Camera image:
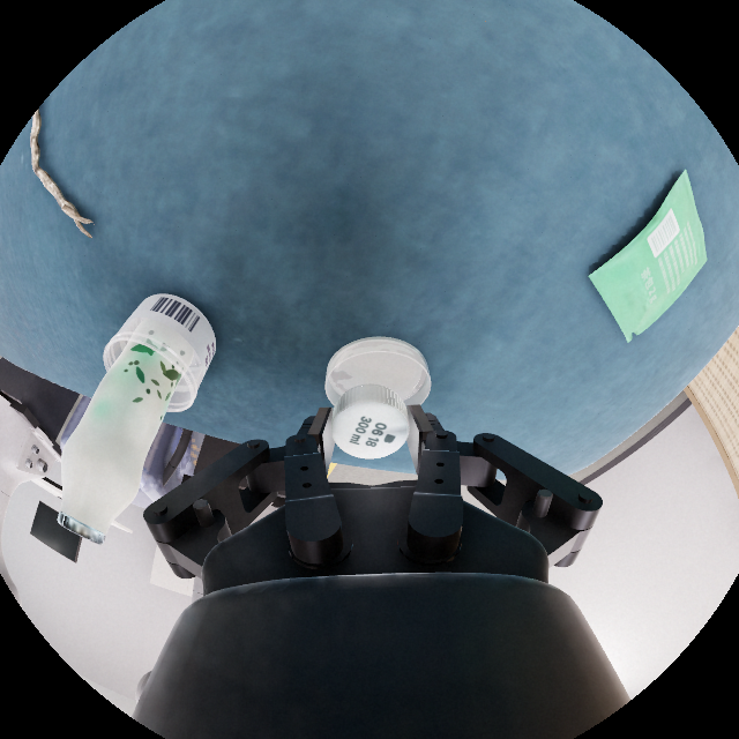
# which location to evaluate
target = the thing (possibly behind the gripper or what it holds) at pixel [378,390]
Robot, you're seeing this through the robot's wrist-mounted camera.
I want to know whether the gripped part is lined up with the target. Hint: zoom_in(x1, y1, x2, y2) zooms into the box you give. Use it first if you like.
zoom_in(270, 230, 490, 450)
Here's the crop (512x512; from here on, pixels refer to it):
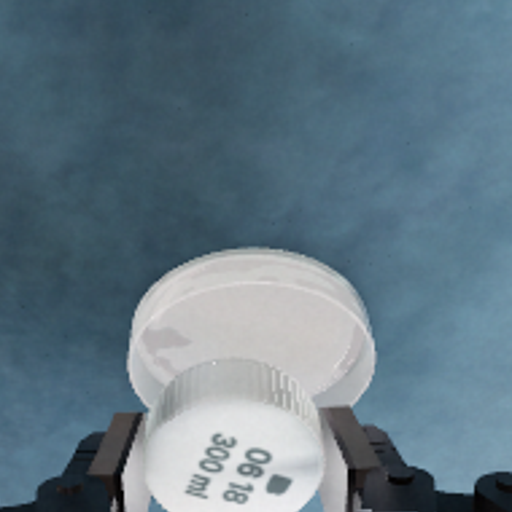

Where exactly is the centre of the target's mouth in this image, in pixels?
(252, 372)

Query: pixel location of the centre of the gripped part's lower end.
(232, 424)

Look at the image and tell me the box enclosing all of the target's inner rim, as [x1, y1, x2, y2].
[131, 284, 370, 439]

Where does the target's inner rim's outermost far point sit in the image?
(252, 439)

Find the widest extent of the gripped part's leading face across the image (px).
163 px

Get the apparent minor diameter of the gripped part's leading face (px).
127 px

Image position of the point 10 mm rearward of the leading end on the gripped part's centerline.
(233, 451)

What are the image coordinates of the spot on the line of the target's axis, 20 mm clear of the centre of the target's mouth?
(254, 440)

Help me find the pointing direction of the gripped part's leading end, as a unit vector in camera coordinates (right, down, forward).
[-0.02, -0.49, 0.87]

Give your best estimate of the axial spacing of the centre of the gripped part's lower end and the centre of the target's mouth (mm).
11.0 mm

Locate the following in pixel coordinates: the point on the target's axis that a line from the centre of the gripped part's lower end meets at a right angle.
(253, 408)

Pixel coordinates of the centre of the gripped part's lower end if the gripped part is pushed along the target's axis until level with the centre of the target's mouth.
(232, 389)

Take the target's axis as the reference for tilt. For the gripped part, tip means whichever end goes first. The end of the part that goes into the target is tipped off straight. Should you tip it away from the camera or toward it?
toward

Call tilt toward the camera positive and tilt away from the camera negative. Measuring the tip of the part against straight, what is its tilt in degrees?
-17°

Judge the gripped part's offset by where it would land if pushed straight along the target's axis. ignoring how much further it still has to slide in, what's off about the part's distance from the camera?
it's too far

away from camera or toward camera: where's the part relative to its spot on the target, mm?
away from camera, 6.3 mm

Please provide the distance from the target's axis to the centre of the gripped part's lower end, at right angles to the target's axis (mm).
8.1 mm
